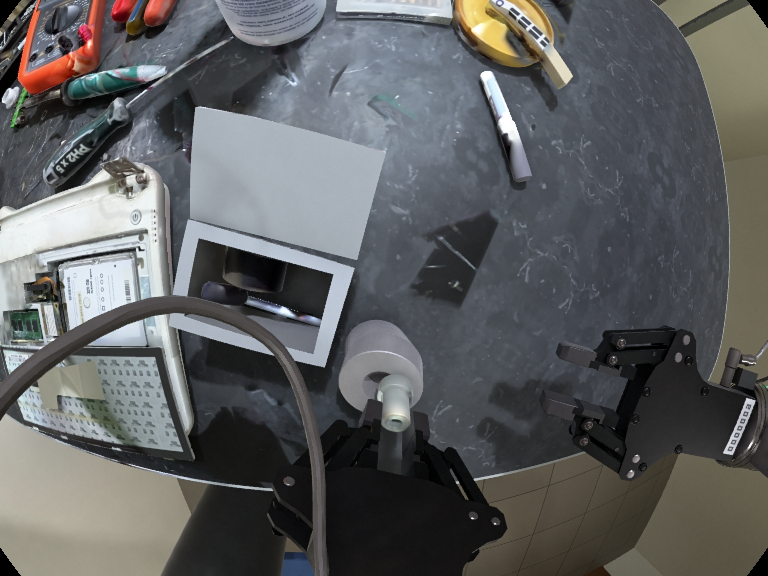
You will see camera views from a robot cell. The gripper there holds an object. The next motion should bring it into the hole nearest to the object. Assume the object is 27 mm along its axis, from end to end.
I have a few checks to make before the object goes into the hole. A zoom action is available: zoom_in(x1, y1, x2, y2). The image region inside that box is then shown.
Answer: zoom_in(340, 350, 450, 460)
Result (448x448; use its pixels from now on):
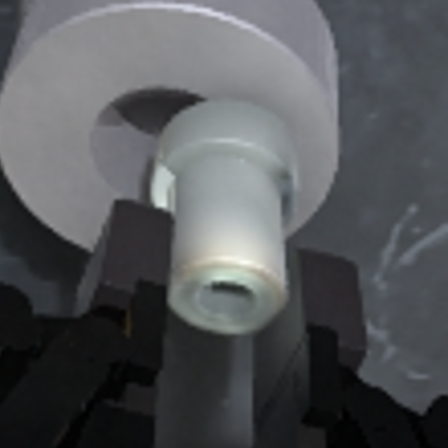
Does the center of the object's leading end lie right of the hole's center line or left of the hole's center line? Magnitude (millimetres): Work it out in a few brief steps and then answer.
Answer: Leading end at [228, 154], hole at [163, 149]
Gap along the axis ≈ 0.3 mm
Pushed straight in, it lands at [228, 153]
Its miss has a component of 64.2 px right
Scale that way ≈ 7.1 px/mm
Offset = 64.2 / 7.1 = 9.0 mm
Answer: right, 9.0 mm
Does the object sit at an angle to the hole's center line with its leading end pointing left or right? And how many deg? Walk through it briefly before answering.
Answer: Leading end at [228, 154]
20 mm back along its center line: [217, 253]
If it were straight, that would be at [219, 251]
The difference has a component of 1.8 px left
At about 7.79 px/mm, that's 1.8 / 7.79 = 0.2 mm
Its back end leans asin(0.2 / 20) = 1° that way, so its leading end points right
Answer: right, 1°
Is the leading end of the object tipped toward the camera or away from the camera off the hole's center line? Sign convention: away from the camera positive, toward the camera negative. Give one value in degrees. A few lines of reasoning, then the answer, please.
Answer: Leading end at [228, 154]
20 mm back along its center line: [217, 253]
If it were straight, that would be at [219, 251]
The difference has a component of 1.9 px away from the camera
At about 5.48 px/mm, that's 1.9 / 5.48 = 0.3 mm
Its back end leans asin(0.3 / 20) = 1° that way, so its leading end points toward the camera
Answer: -1
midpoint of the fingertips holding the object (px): [216, 259]
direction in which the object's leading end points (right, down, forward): [0.10, -0.38, 0.92]
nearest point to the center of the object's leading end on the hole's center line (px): [163, 150]
